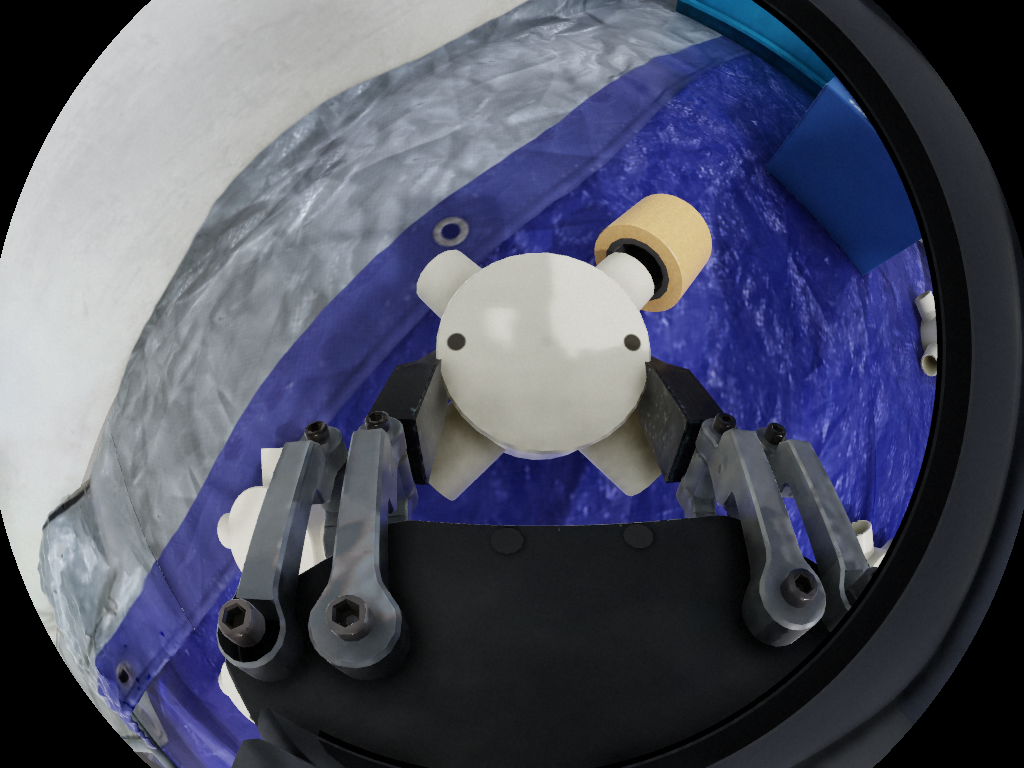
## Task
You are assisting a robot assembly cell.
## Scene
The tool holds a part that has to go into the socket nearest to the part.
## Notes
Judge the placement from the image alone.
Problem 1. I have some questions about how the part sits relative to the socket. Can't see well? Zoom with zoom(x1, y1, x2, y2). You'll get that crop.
zoom(460, 200, 700, 440)
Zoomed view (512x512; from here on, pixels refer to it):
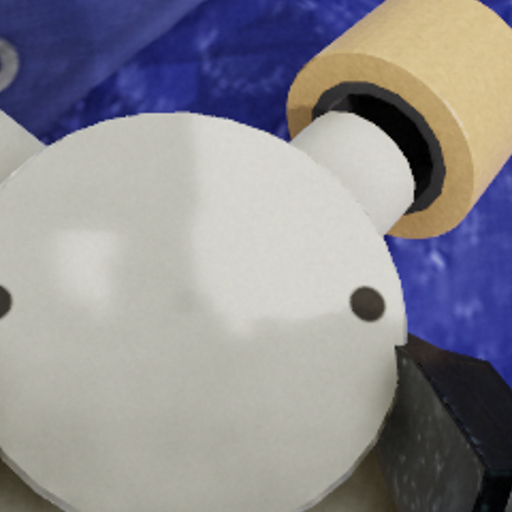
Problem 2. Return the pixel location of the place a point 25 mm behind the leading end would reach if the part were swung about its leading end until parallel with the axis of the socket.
[291, 236]
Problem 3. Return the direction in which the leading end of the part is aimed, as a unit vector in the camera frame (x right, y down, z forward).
[0.70, -0.68, 0.20]
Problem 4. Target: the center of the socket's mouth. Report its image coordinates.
[376, 150]
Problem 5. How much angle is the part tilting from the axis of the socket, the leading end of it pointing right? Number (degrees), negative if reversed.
+1
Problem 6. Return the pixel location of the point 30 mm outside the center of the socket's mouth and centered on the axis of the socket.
[294, 234]
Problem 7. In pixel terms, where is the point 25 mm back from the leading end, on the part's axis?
[283, 241]
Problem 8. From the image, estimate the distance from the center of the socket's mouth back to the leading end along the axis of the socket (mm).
7
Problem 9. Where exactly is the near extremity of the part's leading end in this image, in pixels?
[390, 135]
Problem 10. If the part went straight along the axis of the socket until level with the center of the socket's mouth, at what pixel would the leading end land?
[379, 146]
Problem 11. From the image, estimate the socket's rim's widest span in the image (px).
127
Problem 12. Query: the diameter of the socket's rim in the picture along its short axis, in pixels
87
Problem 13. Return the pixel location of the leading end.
[362, 163]
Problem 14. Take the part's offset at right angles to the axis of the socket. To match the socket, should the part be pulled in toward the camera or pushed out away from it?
Pushed out
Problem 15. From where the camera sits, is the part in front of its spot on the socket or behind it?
in front
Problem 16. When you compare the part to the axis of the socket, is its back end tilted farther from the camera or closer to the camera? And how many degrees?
7 degrees farther
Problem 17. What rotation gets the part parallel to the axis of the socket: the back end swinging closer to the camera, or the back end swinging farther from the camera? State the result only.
closer
